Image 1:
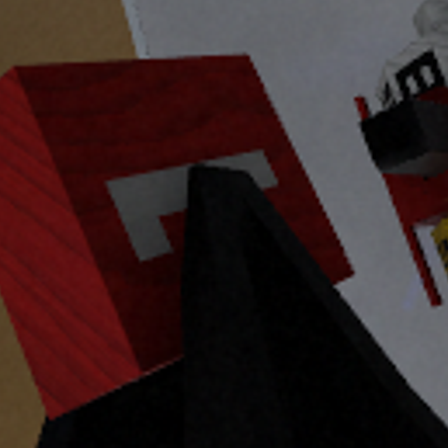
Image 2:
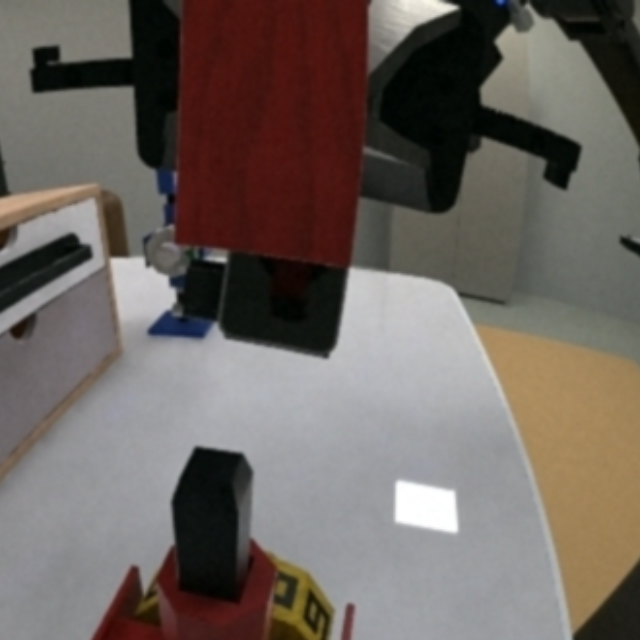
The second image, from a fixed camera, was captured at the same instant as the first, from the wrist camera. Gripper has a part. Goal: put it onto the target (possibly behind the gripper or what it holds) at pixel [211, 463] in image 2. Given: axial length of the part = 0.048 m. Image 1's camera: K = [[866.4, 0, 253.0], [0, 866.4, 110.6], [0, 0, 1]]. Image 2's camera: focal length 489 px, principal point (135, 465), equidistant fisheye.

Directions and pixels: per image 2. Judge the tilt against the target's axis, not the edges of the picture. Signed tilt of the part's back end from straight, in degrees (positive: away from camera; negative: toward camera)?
+7°
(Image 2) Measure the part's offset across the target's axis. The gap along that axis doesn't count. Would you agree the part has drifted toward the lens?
No
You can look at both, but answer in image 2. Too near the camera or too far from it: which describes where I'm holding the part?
Too far from it.
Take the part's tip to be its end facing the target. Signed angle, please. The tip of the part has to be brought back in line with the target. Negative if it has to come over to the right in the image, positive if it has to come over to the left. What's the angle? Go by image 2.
-7°
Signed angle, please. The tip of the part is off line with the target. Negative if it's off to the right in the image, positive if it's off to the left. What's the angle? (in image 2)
7°
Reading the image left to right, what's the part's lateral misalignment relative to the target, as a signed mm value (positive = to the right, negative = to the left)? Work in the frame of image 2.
+10.2 mm
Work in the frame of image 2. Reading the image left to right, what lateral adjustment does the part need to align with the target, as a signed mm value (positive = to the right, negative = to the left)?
-10.2 mm
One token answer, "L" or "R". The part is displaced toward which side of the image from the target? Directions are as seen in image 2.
R
